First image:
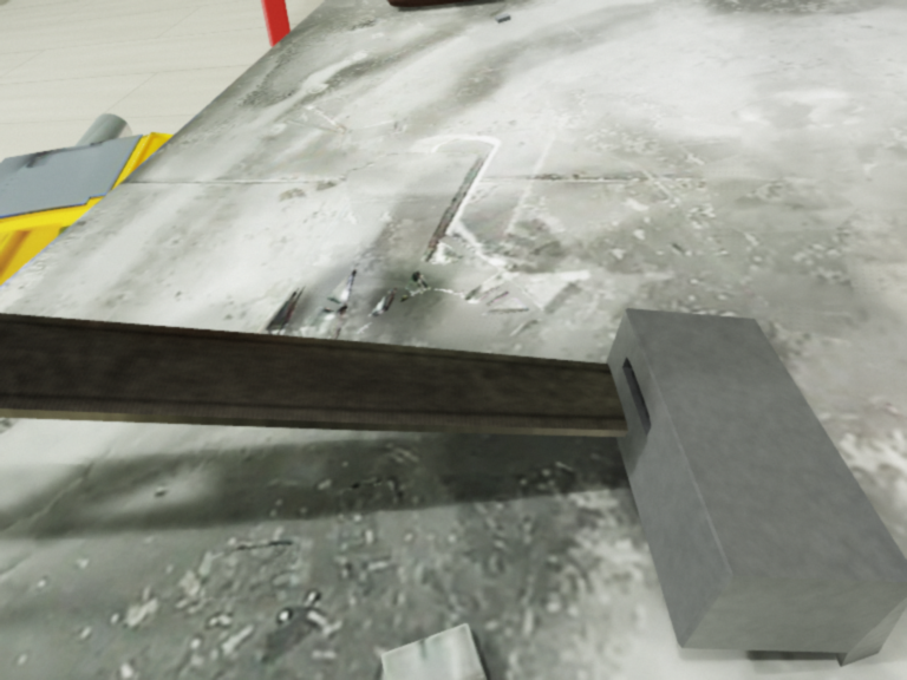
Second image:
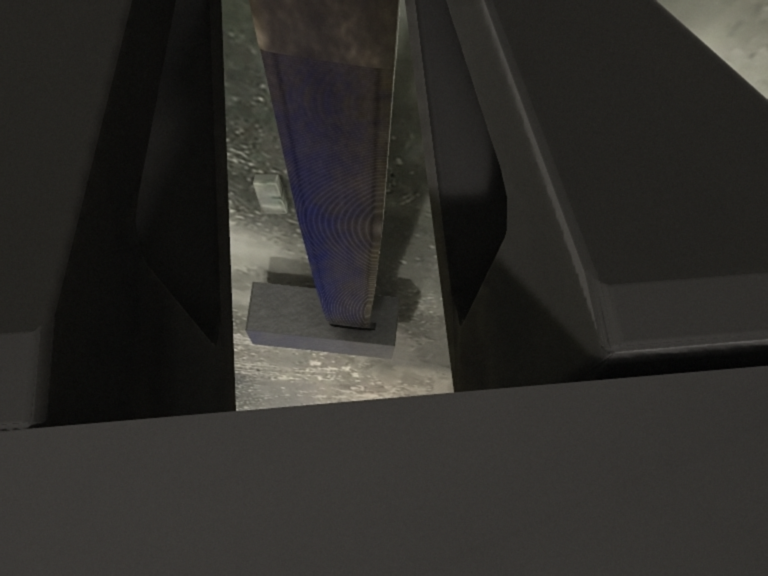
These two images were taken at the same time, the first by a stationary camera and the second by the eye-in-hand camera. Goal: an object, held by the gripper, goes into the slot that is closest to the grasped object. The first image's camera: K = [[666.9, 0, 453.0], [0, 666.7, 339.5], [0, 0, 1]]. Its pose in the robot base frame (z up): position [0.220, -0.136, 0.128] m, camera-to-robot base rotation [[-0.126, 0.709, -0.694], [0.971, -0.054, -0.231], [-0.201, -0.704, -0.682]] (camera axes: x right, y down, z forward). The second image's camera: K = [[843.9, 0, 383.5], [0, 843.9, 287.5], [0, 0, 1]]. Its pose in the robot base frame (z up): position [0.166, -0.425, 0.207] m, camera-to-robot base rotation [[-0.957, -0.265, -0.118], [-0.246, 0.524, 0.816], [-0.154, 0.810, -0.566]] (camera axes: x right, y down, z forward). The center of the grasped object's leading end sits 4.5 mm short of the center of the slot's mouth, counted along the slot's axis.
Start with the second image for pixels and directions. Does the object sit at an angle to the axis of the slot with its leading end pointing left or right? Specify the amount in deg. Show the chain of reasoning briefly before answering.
Leading end at (347, 322)
50 mm back along its center line: (344, 290)
If it were straight, that would be at (347, 289)
The difference has a component of 2.4 px left
At about 2.89 px/mm, that's 2.4 / 2.89 = 0.8 mm
Its rear end leans asin(0.8 / 50) = 1° that way, so its leading end points right
Final answer: right, 1°
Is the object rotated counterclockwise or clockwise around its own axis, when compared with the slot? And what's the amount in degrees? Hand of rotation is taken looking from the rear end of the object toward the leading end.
clockwise, 3°
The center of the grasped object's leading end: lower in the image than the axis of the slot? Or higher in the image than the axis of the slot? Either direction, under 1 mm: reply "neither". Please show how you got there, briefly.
Leading end at (347, 322), slot at (352, 324)
Gap along the axis ≈ 4.5 mm
Pushed straight in, it lands at (347, 324)
Its miss has a component of 0.2 px down in the image
Scale that way ≈ 2.38 px/mm
Offset = 0.2 / 2.38 = 0.1 mm
Final answer: neither
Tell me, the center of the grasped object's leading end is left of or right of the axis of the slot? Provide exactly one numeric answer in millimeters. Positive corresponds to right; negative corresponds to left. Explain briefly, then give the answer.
Leading end at (347, 322), slot at (352, 324)
Gap along the axis ≈ 4.5 mm
Pushed straight in, it lands at (347, 324)
Its miss has a component of 4.7 px left
Scale that way ≈ 2.45 px/mm
Offset = 4.7 / 2.45 = 1.9 mm
Final answer: -1.9
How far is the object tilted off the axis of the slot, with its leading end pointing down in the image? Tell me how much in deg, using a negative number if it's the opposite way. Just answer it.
0
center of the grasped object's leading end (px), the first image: (616, 397)
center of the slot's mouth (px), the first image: (636, 393)
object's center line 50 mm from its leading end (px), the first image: (351, 381)
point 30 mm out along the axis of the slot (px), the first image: (483, 383)
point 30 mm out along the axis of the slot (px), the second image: (352, 306)
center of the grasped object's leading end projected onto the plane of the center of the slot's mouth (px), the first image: (639, 399)
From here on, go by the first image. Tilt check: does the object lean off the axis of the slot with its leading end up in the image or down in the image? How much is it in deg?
0°
